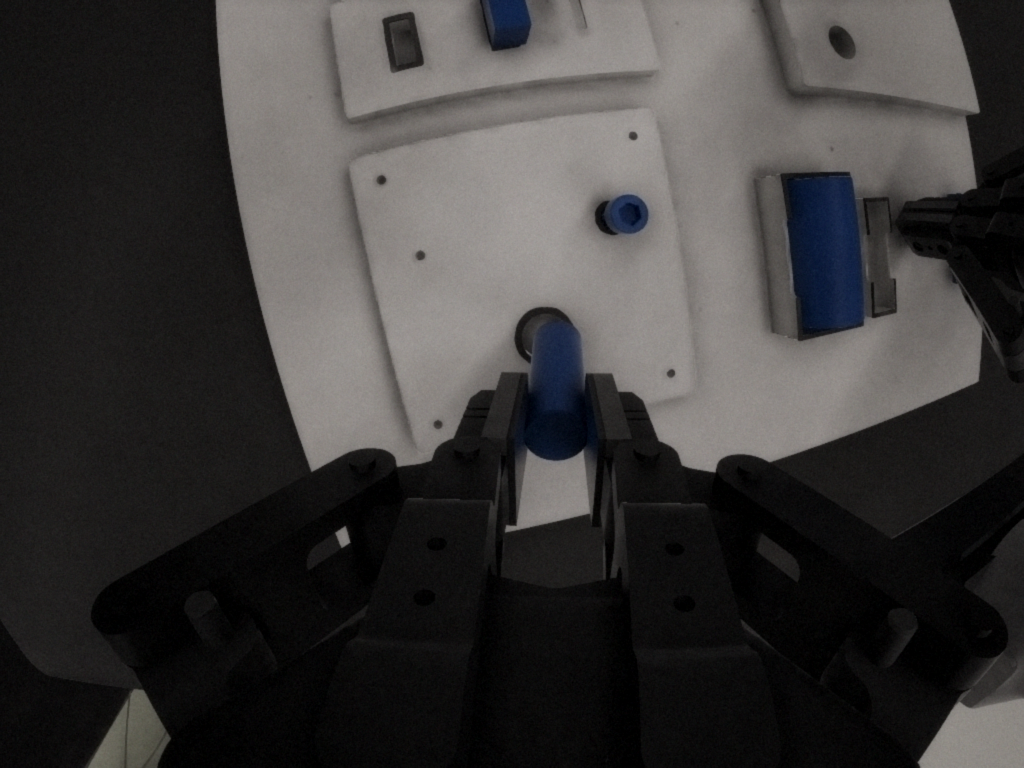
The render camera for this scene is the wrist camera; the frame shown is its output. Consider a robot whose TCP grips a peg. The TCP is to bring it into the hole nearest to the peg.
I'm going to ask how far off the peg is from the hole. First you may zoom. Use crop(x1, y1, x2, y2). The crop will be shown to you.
crop(490, 270, 660, 440)
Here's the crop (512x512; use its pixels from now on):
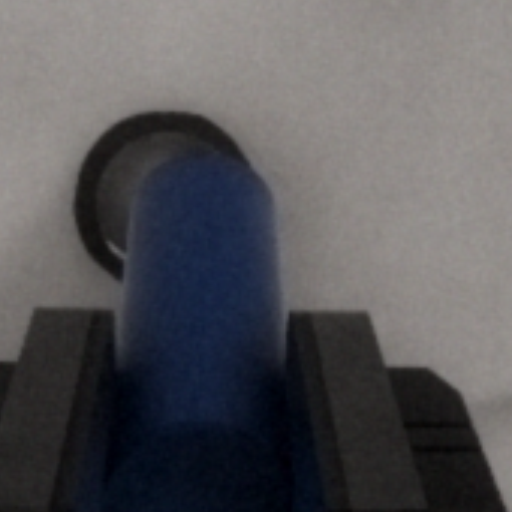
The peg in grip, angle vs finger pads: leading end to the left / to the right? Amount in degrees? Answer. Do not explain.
right, 0.5°
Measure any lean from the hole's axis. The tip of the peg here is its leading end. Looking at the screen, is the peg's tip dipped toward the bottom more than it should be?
No
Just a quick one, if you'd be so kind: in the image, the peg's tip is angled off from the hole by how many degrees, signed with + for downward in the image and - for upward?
-17.3°
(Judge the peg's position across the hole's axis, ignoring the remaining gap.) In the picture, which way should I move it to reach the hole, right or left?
left
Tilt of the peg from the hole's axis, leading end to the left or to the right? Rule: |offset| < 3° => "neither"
right
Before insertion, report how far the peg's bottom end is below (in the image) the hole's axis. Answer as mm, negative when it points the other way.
-1
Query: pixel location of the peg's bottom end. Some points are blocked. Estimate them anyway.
x=203, y=217
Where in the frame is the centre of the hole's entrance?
x=167, y=203
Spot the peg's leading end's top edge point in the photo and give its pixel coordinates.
x=204, y=150
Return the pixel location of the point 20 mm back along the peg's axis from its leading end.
x=201, y=311
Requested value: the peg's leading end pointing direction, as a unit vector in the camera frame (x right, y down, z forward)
[0.09, -0.54, 0.84]
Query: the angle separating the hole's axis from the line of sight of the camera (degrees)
13.0°
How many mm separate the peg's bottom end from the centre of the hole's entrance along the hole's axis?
Hard to tell when looking along the axis: about 9 to 27 mm. A look from the side would settle it.
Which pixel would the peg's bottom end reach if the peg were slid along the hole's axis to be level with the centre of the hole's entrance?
x=185, y=198
